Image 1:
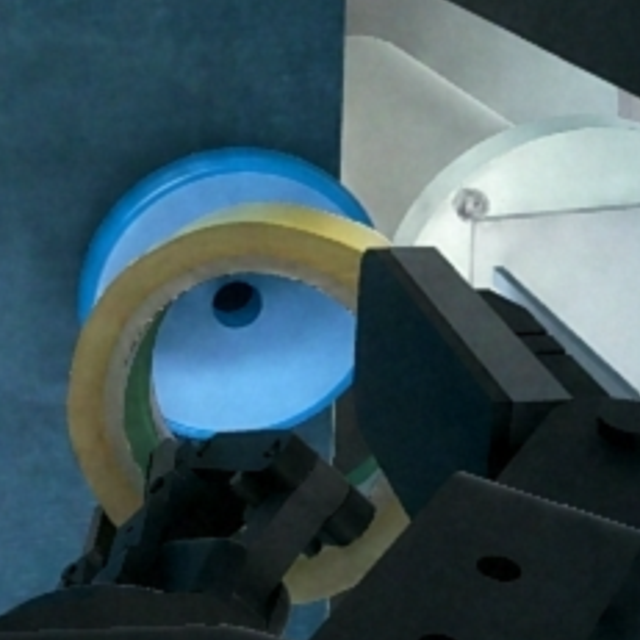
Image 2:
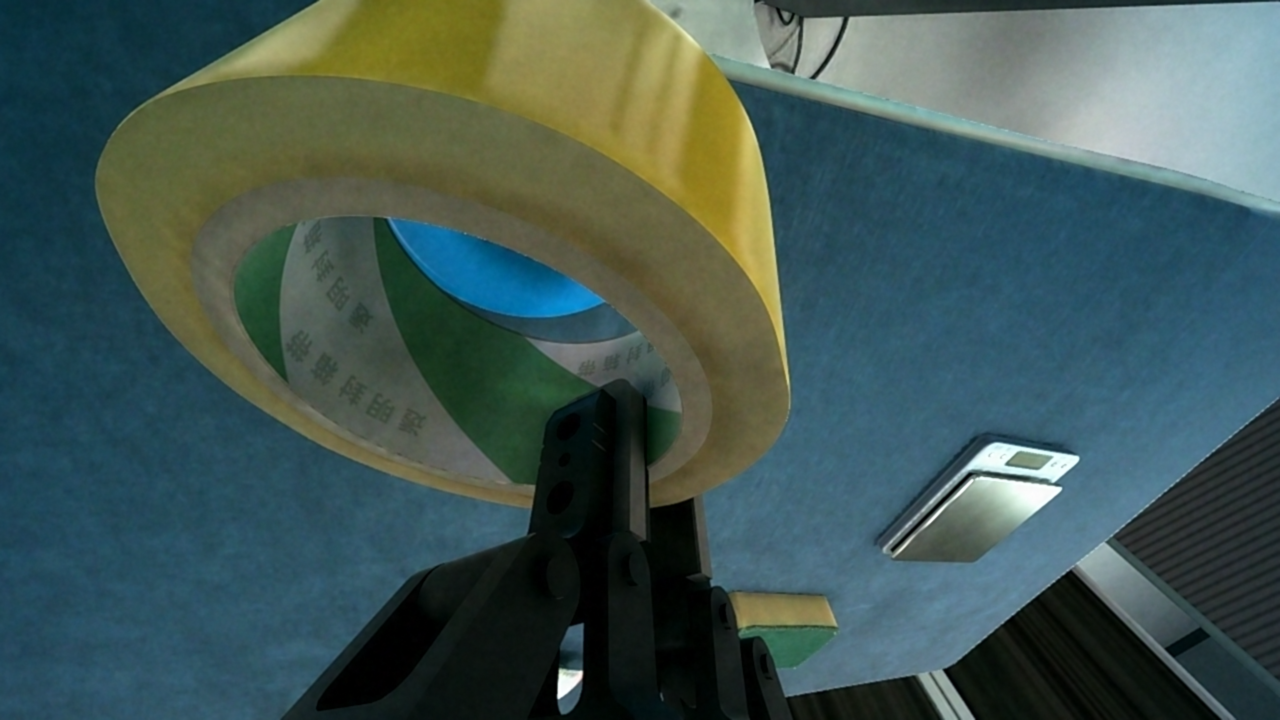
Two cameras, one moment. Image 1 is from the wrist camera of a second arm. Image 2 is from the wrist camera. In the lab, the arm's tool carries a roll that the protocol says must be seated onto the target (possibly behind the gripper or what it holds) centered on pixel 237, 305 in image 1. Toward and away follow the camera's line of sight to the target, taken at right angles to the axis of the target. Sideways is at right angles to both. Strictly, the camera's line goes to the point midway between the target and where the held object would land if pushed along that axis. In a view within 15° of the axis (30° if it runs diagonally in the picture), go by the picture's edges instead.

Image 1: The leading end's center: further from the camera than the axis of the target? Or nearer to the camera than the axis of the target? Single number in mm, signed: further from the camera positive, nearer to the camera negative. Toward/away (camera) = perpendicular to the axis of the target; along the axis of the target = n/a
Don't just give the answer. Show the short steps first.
Image 1: leading end at (273, 373), target at (237, 305)
Image 2: leading end at (539, 237), target at (534, 180)
Let g be the gap along the axis, d the offset away from image 1's camera, and s the offset to the right in image 1
s ≈ -0.4 mm
In image 1 it looks 22.8 mm out along the axis: 0.45 g + 0.89 d = 22.8
In image 2 it looks 0.3 mm across the axis (right is positive): 0.95 d - 0.32 s = 0.3
Solving: g = 50.3 mm, d = 0.2 mm
Final answer: 0.2
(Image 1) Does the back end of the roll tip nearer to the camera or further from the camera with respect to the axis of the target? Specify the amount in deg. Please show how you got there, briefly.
Leading end at (273, 373)
30 mm back along its center line: (261, 395)
If it were straight, that would be at (298, 421)
The difference has a component of 34.7 px nearer to the camera
At about 3.16 px/mm, that's 34.7 / 3.16 = 11.0 mm
Its back end leans asin(11.0 / 30) = 22° that way, so its leading end points further from the camera
Final answer: 22° nearer
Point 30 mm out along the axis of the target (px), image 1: (258, 343)
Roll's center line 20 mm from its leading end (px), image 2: (515, 296)
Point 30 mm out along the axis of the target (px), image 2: (536, 209)
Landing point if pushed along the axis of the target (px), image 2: (535, 181)
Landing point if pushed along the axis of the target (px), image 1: (236, 306)
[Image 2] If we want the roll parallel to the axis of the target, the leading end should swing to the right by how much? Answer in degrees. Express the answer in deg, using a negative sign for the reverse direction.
-18
